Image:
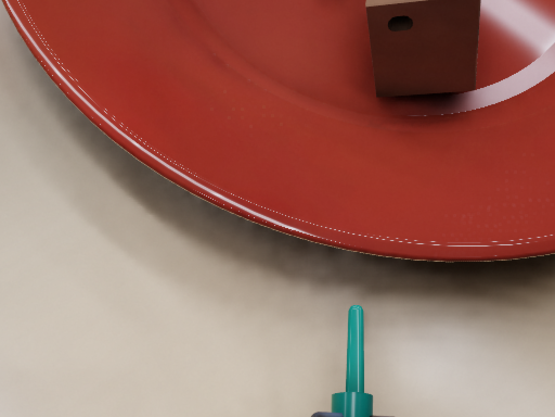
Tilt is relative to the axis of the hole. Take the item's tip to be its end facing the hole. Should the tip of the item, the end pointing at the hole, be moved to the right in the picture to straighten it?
Yes
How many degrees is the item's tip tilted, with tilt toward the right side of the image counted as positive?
-5.0°
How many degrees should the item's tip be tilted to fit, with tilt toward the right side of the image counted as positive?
5.0°
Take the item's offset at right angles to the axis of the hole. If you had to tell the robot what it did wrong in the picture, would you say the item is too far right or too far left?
I'd say it's too far left.
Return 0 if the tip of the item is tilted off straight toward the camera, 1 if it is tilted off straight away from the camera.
0
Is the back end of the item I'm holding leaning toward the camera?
No.
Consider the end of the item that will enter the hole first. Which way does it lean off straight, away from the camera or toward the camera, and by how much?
Toward the camera, 7.1°
